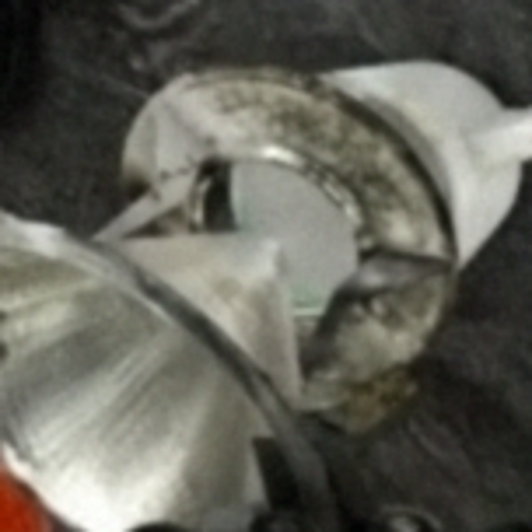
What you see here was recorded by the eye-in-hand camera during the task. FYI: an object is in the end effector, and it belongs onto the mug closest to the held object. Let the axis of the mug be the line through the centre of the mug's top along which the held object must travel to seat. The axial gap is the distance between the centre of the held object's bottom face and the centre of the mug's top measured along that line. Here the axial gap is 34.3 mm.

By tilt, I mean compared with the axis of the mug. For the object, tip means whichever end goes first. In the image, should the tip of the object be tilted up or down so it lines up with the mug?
down
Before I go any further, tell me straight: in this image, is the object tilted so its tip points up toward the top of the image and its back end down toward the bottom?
Yes
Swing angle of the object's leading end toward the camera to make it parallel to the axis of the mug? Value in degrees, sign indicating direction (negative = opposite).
-6.1
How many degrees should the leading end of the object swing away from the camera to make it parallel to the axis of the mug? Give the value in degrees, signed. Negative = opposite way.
6.1
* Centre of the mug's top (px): (338, 206)
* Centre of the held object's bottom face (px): (279, 236)
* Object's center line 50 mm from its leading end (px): (184, 349)
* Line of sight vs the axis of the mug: 30.2 degrees
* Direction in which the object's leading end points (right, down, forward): [0.56, -0.66, 0.51]
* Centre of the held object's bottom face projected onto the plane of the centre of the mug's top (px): (334, 204)
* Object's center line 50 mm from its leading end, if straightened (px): (168, 301)
